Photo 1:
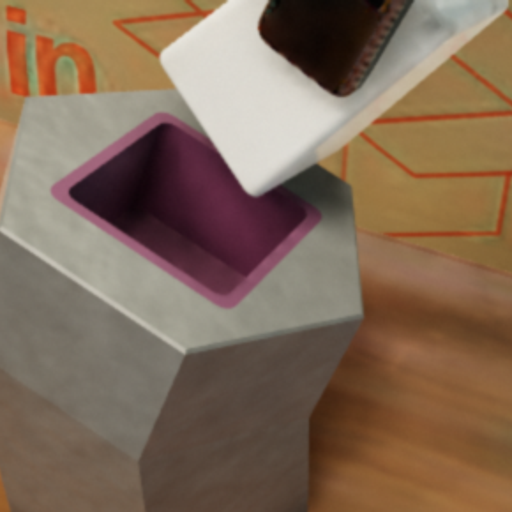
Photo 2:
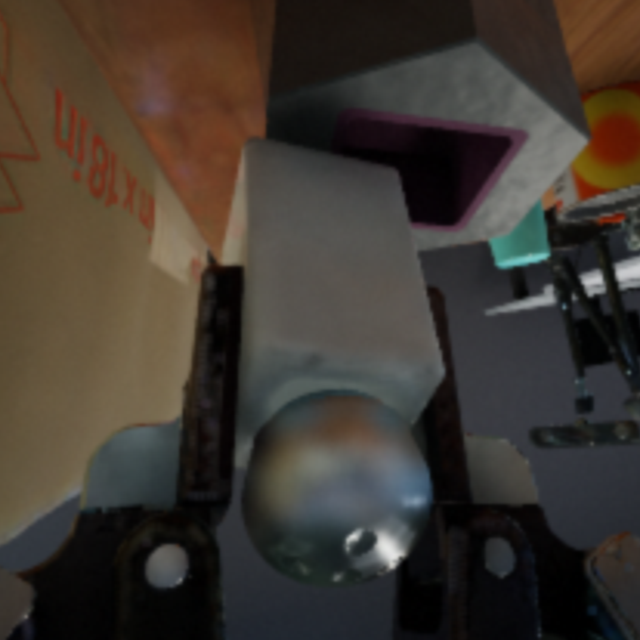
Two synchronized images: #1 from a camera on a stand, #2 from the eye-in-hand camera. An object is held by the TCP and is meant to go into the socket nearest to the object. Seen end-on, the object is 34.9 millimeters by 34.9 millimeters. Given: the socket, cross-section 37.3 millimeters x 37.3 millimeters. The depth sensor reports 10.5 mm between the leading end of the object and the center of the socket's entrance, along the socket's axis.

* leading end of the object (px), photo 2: (306, 216)

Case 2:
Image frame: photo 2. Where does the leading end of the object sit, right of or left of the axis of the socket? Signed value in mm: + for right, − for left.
-25.3

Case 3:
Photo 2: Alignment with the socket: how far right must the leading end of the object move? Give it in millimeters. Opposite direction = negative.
25.3
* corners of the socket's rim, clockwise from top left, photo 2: (350, 116), (516, 137), (455, 227), (324, 214)
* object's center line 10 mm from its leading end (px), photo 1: (280, 82)
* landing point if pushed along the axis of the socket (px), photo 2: (307, 180)

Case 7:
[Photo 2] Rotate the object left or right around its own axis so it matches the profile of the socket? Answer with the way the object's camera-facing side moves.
left
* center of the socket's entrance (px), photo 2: (410, 180)

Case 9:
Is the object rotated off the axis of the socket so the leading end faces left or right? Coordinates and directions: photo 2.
left

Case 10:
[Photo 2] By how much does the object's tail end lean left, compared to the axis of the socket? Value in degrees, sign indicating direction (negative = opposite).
-7.2

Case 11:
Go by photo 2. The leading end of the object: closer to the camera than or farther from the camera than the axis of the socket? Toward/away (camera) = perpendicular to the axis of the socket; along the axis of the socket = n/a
closer

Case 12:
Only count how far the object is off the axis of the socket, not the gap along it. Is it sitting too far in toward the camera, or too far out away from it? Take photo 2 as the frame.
Too far in toward the camera
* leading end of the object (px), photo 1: (251, 105)
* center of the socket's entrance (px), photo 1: (193, 203)
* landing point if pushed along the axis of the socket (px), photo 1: (235, 143)

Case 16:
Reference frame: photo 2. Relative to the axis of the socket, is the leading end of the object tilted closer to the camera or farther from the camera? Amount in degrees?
22.7° farther

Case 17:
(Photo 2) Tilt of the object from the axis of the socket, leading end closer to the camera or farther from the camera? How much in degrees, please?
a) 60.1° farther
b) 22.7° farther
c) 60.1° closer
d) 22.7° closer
b
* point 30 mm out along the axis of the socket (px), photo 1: (240, 86)
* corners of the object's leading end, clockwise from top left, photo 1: (152, 56), (253, 17), (340, 149), (249, 202)
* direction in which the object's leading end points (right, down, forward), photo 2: [-0.12, -0.63, 0.77]
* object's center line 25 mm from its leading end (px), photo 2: (314, 285)
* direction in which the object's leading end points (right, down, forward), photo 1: [-0.67, 0.40, 0.63]

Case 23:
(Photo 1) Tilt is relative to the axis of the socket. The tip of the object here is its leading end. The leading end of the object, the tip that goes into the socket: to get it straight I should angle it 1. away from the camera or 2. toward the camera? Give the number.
2

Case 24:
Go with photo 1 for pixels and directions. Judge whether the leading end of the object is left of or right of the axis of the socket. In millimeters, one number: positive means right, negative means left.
3.4

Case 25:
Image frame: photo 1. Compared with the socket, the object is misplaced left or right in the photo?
Right
